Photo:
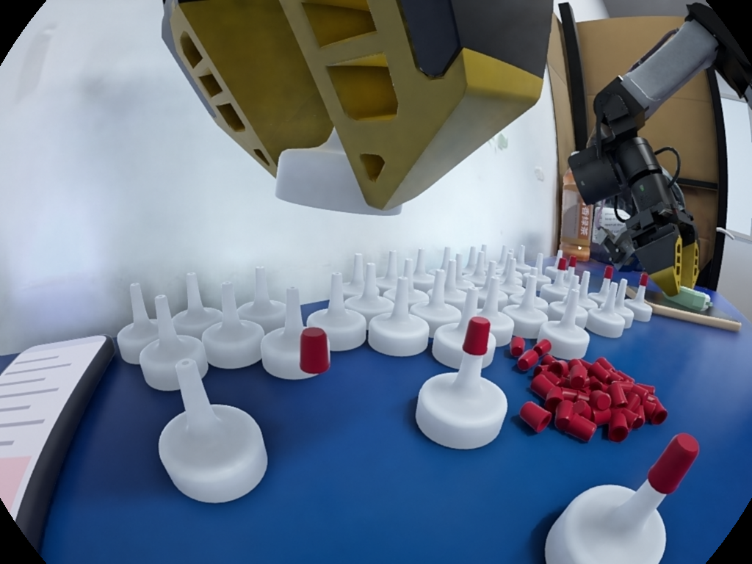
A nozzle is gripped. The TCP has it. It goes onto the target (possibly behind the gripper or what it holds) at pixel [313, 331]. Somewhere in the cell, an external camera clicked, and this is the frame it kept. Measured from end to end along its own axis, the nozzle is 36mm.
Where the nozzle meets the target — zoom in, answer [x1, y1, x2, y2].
[160, 80, 450, 370]
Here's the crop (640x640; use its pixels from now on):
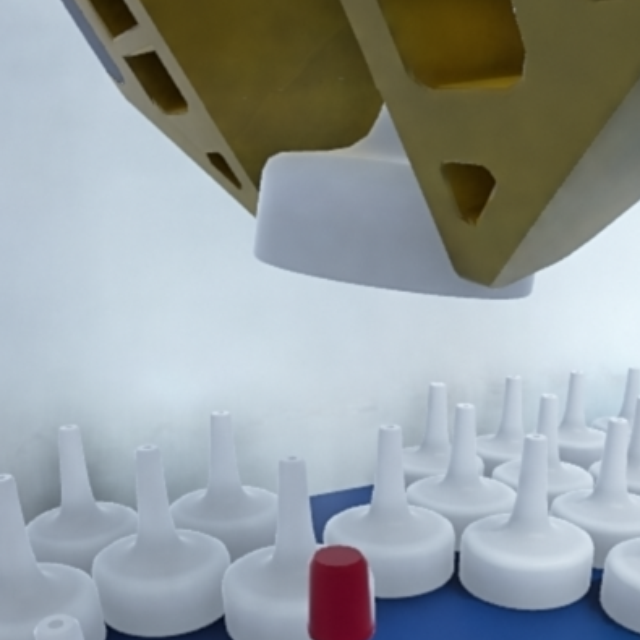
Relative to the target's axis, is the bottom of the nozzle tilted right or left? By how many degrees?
6° left
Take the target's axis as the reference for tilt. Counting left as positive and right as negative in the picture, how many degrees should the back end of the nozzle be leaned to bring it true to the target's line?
6°
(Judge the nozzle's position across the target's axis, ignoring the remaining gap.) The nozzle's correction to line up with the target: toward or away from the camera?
Toward
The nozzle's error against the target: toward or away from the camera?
Away
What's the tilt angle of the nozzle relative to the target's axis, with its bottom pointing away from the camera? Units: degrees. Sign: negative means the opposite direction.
7
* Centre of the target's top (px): [337, 555]
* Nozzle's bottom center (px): [393, 268]
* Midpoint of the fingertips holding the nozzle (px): [411, 247]
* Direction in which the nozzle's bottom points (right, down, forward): [-0.18, 0.92, 0.36]
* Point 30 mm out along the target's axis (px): [336, 294]
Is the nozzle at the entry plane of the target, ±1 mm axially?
No
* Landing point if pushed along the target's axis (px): [388, 536]
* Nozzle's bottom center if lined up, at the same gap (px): [337, 267]
